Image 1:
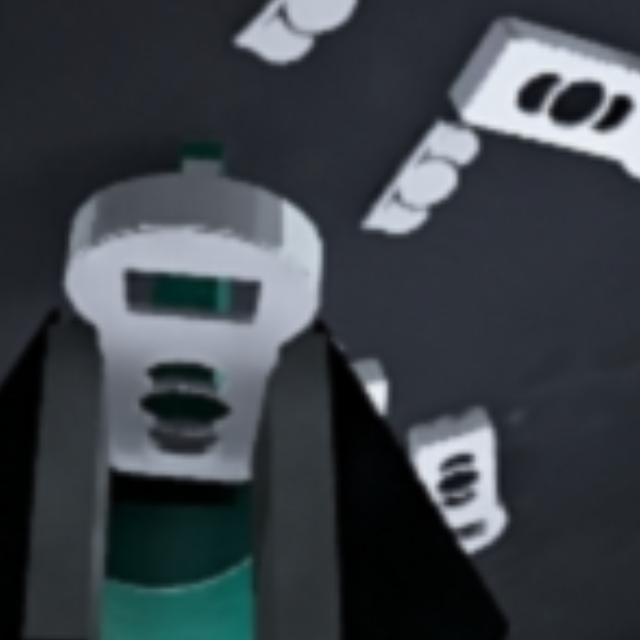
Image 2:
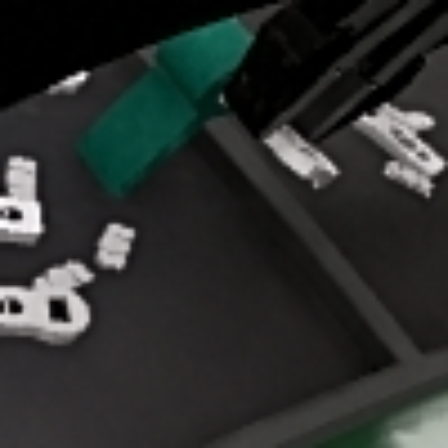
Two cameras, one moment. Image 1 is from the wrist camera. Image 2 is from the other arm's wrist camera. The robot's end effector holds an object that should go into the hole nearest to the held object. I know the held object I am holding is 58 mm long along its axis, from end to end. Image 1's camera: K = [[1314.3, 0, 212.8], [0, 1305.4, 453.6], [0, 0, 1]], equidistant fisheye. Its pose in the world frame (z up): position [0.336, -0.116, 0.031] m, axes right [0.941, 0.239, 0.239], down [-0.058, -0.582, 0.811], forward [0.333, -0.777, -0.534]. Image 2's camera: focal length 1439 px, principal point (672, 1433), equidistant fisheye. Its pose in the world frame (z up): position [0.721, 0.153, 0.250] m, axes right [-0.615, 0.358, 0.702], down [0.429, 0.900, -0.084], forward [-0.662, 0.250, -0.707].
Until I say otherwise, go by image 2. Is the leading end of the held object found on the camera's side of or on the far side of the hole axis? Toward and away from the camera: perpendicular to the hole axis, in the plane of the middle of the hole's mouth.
Camera's side

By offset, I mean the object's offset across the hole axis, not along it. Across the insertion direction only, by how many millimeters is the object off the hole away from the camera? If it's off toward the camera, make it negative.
-2 mm

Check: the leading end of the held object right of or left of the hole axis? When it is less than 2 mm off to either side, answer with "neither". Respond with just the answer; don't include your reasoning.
Left

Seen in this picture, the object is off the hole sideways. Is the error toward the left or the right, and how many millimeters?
Toward the left, 2 mm

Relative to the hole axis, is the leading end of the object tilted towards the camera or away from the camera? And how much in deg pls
Away, 8°

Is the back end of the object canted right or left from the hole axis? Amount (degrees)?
Right, 7°

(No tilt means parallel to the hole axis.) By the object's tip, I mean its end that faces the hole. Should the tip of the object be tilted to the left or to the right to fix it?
The tip should be tilted to the right.

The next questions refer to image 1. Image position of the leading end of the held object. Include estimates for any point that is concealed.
(183, 449)

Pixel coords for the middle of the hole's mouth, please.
(164, 476)

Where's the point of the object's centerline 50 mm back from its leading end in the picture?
(195, 240)

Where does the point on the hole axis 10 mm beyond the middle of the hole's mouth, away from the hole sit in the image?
(158, 434)

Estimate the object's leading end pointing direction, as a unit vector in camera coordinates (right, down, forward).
[-0.04, 0.39, 0.92]

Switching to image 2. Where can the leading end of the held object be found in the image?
(234, 98)

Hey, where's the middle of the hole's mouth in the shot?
(235, 90)

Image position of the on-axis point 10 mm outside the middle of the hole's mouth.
(249, 106)

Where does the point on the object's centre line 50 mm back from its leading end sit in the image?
(311, 168)

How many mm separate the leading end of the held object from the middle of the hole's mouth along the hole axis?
4 mm

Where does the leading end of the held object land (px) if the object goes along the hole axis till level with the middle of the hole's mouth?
(228, 92)

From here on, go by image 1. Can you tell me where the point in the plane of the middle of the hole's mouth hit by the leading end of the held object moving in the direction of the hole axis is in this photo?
(185, 465)

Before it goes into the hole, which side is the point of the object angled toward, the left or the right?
It's angled toward the left.

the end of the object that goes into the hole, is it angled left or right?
left
